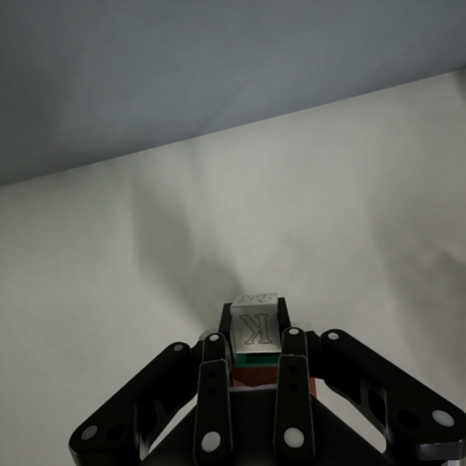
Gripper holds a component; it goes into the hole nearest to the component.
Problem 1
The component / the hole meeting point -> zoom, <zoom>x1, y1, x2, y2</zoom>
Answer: <zoom>170, 290, 330, 450</zoom>
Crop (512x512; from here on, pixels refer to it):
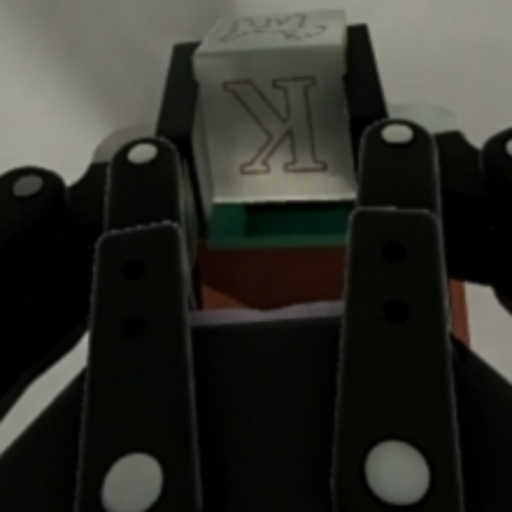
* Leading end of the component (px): (291, 169)
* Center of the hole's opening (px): (296, 187)
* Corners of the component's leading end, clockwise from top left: (234, 143), (363, 137), (362, 200), (209, 205)
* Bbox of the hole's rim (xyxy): [222, 144, 369, 237]
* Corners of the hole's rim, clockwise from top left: (236, 150), (361, 144), (369, 233), (222, 237)
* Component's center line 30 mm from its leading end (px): (274, 29)
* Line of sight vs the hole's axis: 54.1 deg
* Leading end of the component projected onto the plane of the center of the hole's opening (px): (298, 218)
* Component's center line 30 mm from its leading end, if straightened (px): (274, 40)
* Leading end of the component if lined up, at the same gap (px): (290, 140)
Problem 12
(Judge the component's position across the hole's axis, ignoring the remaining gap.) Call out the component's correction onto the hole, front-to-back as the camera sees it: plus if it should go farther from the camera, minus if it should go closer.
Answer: +10.3 mm
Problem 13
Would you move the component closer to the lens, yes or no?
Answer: No
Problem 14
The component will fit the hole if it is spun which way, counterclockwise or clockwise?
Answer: counterclockwise
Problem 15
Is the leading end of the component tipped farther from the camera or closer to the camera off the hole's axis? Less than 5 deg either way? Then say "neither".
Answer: Closer
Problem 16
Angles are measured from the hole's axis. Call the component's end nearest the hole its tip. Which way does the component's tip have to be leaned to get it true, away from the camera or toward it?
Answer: Away
